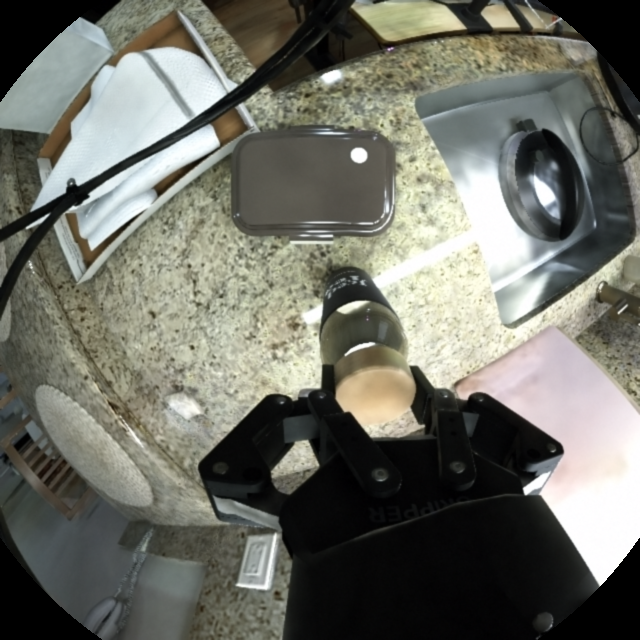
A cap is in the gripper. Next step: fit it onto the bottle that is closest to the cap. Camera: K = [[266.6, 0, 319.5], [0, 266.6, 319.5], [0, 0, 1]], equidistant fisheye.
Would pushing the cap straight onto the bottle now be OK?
Not yet. Swing the cap's rear end 9° to the near side, pivoting on its leading end. Then push it straight on.
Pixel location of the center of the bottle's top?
(369, 371)
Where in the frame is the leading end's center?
(370, 376)
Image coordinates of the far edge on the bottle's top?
(375, 396)
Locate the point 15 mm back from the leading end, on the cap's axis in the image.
(373, 393)
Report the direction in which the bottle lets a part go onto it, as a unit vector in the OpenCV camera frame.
[0.04, -0.35, 0.94]
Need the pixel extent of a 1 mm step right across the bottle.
1.5
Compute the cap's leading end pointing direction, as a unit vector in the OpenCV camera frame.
[0.03, -0.49, 0.87]
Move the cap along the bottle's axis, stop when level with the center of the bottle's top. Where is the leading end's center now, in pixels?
(369, 372)
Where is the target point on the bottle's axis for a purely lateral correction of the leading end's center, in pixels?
(370, 375)
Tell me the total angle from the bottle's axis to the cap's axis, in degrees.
9
